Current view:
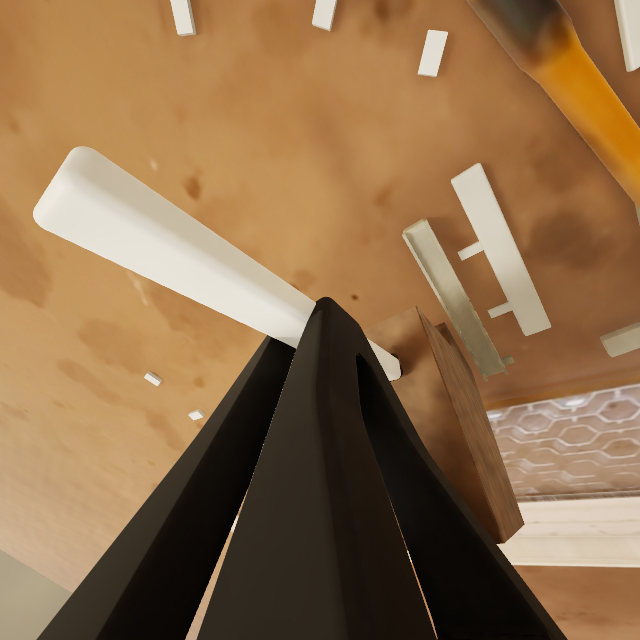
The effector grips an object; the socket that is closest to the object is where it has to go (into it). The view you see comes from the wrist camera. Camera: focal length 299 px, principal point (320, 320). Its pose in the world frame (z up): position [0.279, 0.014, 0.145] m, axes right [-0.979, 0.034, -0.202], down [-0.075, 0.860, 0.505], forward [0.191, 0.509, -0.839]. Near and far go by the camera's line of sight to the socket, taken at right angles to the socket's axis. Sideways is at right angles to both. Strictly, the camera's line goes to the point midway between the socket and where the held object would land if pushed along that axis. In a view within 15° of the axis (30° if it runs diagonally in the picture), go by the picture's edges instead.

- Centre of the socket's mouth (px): (382, 370)
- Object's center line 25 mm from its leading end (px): (346, 350)
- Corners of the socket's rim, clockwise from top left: (362, 364), (397, 351), (404, 376), (368, 389)
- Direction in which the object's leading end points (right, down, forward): [0.59, 0.38, 0.71]
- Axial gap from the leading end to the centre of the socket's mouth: 1.4 mm
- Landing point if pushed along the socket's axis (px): (387, 373)
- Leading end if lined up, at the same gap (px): (380, 369)
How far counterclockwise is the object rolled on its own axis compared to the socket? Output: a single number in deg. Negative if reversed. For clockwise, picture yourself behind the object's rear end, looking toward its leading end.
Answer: -6
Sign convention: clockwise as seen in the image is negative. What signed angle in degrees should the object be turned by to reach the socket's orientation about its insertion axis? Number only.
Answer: 6
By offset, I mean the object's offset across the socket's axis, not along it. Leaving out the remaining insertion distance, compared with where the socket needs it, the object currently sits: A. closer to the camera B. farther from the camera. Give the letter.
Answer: A
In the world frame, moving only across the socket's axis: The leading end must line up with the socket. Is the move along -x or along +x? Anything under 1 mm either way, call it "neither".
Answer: +x
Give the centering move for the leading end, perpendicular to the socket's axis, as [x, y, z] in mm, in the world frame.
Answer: [1.6, 0.1, -1.4]
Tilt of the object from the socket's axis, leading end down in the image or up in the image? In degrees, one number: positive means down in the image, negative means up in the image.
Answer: -1
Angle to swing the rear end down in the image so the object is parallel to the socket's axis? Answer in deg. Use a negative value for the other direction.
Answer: -1
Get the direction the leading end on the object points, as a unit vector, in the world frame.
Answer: [-0.47, 0.71, -0.53]
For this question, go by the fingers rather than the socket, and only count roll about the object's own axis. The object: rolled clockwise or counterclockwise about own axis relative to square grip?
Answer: Clockwise
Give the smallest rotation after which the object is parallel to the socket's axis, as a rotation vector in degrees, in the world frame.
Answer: [1, 0, 0]
